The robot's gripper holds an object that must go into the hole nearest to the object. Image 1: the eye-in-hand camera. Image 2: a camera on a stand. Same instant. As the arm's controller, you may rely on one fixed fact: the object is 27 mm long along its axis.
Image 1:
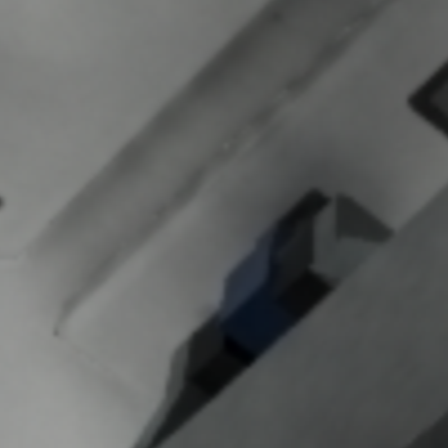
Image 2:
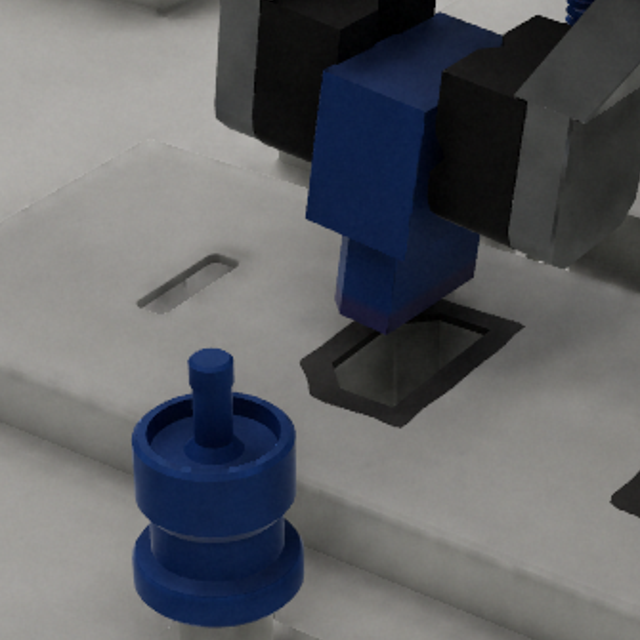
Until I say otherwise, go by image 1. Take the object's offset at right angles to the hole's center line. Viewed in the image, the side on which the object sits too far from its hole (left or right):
Left
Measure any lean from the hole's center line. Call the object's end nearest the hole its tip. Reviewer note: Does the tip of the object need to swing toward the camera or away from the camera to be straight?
The tip needs to swing 7° toward the camera.
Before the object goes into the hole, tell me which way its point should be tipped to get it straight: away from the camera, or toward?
Toward
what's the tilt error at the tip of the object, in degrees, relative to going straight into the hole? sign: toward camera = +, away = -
-7°
